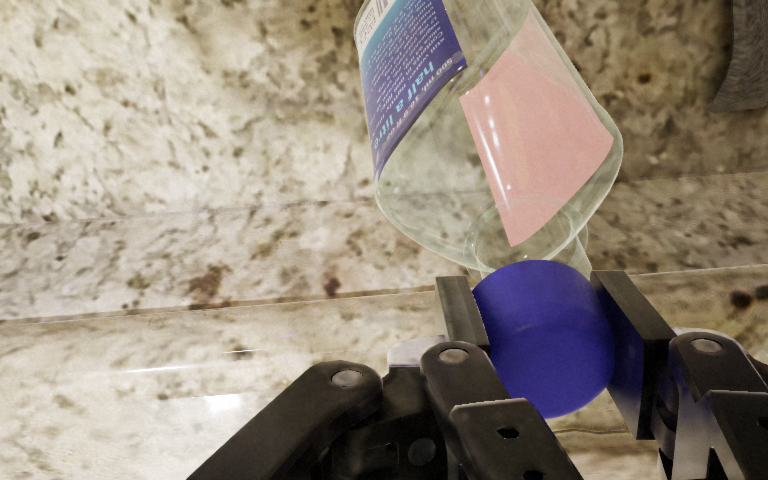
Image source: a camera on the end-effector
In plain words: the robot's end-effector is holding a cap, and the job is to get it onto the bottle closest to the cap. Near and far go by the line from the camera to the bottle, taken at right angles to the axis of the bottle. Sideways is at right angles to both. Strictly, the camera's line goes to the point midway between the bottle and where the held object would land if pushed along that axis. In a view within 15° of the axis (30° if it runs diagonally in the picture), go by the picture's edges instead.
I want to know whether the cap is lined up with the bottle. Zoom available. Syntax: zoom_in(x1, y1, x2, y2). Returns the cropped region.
zoom_in(400, 190, 670, 460)
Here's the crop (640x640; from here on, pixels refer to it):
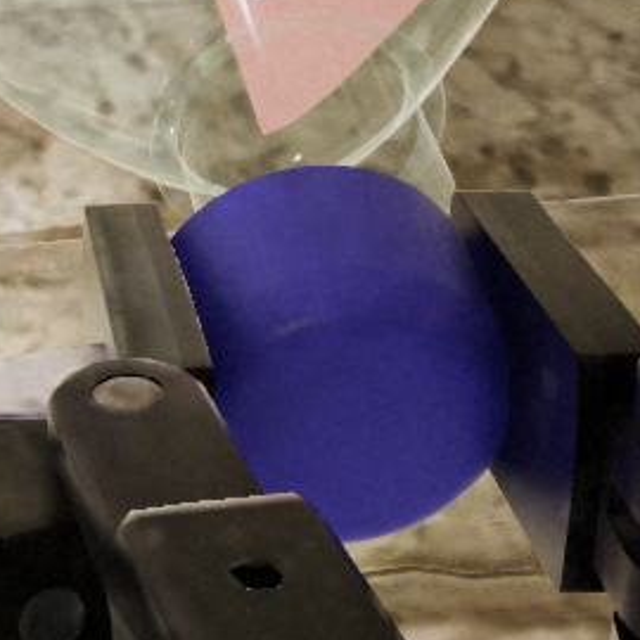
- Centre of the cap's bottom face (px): (306, 298)
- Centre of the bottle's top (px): (331, 224)
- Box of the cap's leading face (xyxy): [145, 163, 468, 421]
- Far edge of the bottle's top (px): (359, 306)
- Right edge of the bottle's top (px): (456, 183)
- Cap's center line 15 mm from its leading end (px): (338, 400)
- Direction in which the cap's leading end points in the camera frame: [-0.02, -0.52, 0.85]
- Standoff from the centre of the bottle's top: 9 mm
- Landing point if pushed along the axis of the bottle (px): (286, 237)

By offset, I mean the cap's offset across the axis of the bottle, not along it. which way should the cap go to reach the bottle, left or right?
right

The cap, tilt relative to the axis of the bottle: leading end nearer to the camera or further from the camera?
Further
